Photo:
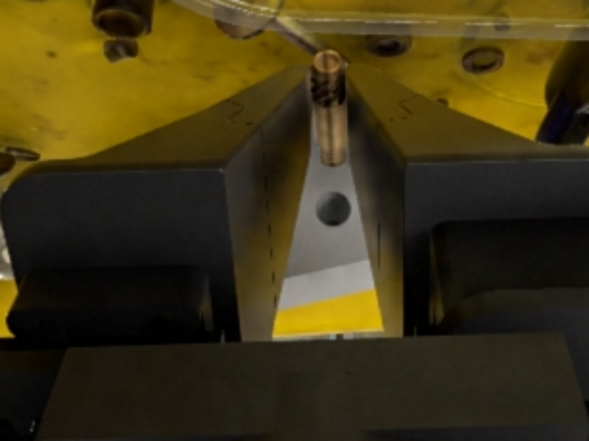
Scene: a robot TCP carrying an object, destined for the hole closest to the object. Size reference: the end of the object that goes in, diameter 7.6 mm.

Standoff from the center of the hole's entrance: 13 mm
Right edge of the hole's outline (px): x=351, y=208

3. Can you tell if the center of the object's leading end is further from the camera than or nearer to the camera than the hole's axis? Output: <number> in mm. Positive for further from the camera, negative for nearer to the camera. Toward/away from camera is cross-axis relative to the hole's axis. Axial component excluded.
8

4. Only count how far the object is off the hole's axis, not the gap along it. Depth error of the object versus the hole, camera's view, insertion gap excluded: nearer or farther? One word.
farther
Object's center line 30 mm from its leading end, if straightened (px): x=333, y=93

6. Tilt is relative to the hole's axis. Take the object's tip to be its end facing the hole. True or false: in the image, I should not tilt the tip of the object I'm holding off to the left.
False
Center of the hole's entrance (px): x=333, y=208
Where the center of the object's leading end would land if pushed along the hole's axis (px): x=332, y=177
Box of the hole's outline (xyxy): [315, 191, 351, 226]

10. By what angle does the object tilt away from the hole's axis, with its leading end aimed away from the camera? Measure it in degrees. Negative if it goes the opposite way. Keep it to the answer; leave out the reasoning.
-11

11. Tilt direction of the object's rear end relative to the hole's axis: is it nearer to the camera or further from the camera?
Further
